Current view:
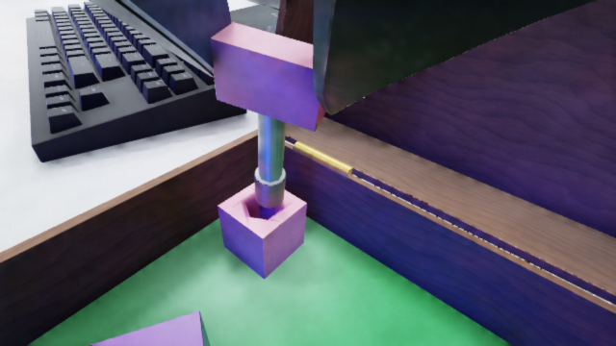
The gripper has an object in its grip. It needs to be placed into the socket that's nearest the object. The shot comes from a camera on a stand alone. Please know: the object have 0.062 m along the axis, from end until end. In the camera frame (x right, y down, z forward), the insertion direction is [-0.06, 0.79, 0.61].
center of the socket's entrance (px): (262, 204)
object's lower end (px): (269, 196)
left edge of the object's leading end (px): (254, 197)
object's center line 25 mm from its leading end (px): (271, 151)
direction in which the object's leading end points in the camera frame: [-0.12, 0.66, 0.74]
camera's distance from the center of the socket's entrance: 12.7 cm
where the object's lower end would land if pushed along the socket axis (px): (269, 206)
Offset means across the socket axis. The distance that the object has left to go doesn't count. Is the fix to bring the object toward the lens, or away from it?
Away from the lens, 1.5 mm.
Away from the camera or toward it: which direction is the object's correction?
Away from the camera.
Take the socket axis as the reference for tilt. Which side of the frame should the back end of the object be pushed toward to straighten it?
Left
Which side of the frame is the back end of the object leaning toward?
Right
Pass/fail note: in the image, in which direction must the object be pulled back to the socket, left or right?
Left
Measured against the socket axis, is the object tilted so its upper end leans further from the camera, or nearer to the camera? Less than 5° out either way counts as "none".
nearer
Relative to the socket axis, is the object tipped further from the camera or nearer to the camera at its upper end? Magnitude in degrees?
nearer, 11°
